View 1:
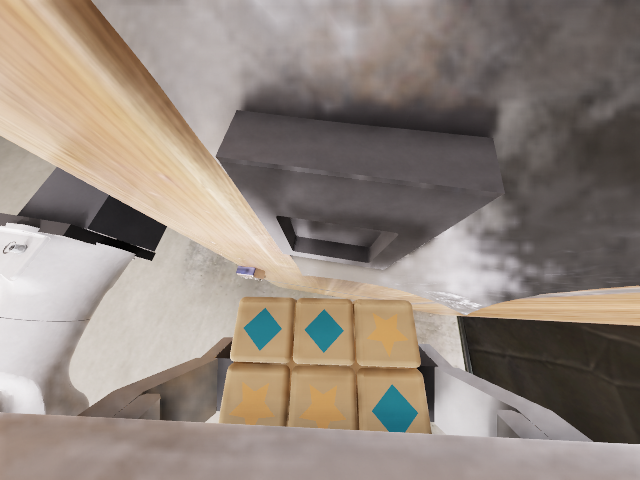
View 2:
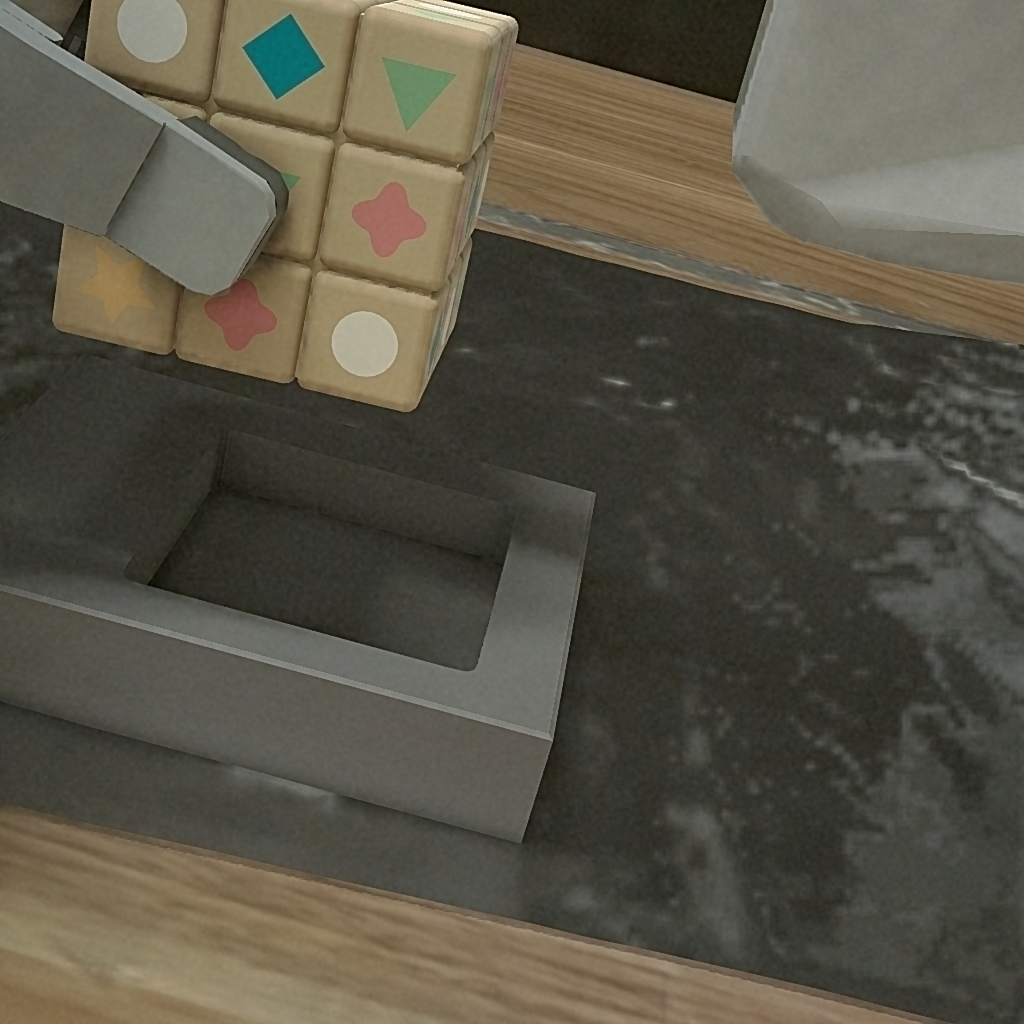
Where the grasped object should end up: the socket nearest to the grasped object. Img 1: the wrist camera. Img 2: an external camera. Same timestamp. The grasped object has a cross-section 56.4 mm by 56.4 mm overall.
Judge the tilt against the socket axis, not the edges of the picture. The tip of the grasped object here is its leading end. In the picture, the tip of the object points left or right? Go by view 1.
left
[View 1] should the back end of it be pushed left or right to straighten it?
left
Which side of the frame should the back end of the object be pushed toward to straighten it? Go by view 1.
Left
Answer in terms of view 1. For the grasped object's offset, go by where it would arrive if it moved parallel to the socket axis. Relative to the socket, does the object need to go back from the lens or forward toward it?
Back from the lens, 18 mm.
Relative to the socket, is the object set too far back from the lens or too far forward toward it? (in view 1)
Too far forward toward the lens, 18 mm.
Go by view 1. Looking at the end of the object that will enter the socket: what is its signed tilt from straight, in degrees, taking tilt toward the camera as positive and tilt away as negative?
-2°
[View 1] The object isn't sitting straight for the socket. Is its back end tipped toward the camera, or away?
Toward
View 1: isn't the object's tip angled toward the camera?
no
